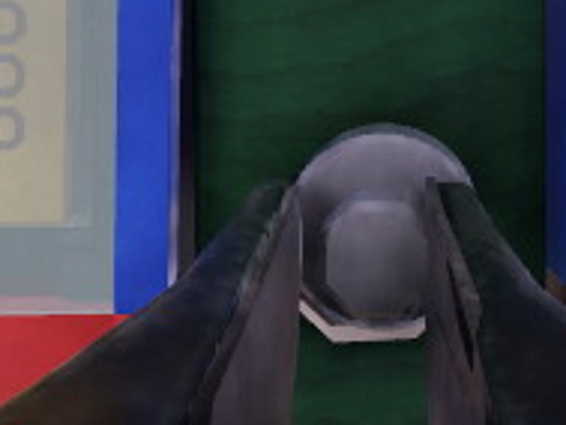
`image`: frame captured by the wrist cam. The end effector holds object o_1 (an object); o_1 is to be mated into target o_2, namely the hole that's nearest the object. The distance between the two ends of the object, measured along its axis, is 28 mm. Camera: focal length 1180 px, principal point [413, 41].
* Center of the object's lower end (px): [384, 215]
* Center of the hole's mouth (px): [374, 243]
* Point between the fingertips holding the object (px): [378, 166]
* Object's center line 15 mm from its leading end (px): [381, 238]
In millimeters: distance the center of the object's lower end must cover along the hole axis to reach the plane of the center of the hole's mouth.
Unclear from nearly end-on: about 0 to 11 mm. A look from the side would help.
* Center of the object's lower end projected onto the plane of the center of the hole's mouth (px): [381, 209]
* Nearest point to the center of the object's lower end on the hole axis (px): [378, 250]
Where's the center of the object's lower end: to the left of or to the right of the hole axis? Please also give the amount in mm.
0.9 mm right
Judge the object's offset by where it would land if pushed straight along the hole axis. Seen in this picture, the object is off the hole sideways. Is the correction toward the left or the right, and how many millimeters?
Toward the left, 0.9 mm
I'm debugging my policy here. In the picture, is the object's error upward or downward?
Upward
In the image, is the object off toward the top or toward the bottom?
Top
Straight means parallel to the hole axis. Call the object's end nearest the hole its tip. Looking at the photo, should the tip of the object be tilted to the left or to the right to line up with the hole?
To the left.
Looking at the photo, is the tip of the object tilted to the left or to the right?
To the right.
